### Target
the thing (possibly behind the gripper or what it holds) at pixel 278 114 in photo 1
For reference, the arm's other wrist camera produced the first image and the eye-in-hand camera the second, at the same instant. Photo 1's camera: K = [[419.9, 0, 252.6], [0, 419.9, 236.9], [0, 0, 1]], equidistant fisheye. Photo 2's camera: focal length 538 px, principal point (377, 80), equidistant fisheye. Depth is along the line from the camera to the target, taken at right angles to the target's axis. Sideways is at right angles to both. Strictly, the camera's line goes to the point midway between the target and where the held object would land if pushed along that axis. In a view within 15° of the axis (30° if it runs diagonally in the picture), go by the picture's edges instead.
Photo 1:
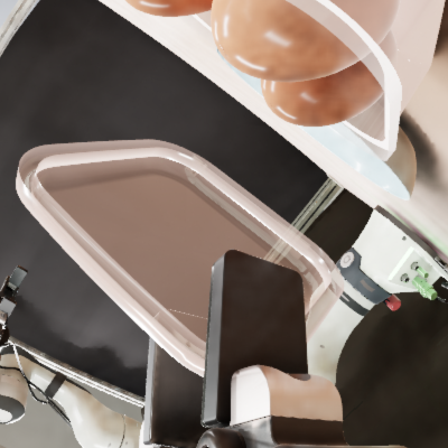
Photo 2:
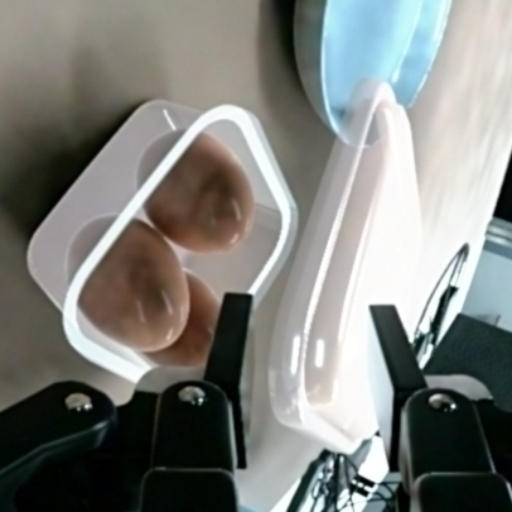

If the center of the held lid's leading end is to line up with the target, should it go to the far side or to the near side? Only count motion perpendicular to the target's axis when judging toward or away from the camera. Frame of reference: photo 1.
far side

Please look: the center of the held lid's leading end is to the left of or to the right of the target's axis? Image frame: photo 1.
right

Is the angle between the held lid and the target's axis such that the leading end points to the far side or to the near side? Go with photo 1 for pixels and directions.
near side
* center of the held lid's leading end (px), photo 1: (201, 221)
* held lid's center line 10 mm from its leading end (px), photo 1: (188, 244)
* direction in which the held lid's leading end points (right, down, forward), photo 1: [0.50, -0.76, -0.41]
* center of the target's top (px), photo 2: (243, 229)
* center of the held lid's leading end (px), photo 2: (353, 282)
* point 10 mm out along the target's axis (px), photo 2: (267, 241)
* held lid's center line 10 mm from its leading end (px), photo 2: (385, 287)
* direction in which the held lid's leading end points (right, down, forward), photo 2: [-0.97, -0.07, 0.24]
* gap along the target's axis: 43.9 mm
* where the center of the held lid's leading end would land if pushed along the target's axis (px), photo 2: (240, 228)
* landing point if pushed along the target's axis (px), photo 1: (282, 117)
